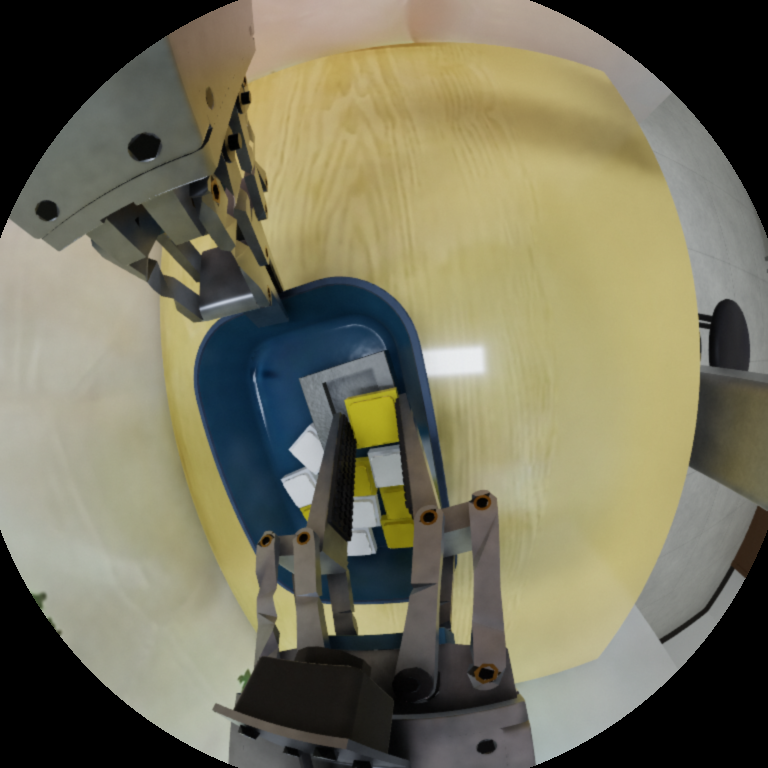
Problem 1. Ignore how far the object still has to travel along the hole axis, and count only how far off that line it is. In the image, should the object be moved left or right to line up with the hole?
Left
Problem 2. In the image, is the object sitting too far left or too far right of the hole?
Right
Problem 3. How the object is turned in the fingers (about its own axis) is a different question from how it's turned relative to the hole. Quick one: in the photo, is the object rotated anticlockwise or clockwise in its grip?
It's rotated clockwise in its grip.
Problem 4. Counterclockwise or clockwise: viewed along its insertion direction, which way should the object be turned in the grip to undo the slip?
It should be turned counterclockwise in the grip.
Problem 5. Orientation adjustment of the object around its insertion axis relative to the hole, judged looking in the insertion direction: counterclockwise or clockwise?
counterclockwise
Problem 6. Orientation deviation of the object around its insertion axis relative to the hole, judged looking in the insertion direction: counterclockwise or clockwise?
clockwise
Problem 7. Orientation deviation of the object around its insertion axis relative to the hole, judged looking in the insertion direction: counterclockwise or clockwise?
clockwise
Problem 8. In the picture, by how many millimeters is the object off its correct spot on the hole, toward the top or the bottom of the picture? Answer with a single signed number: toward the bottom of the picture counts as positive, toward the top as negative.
+7 mm
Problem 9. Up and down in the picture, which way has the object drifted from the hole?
Down
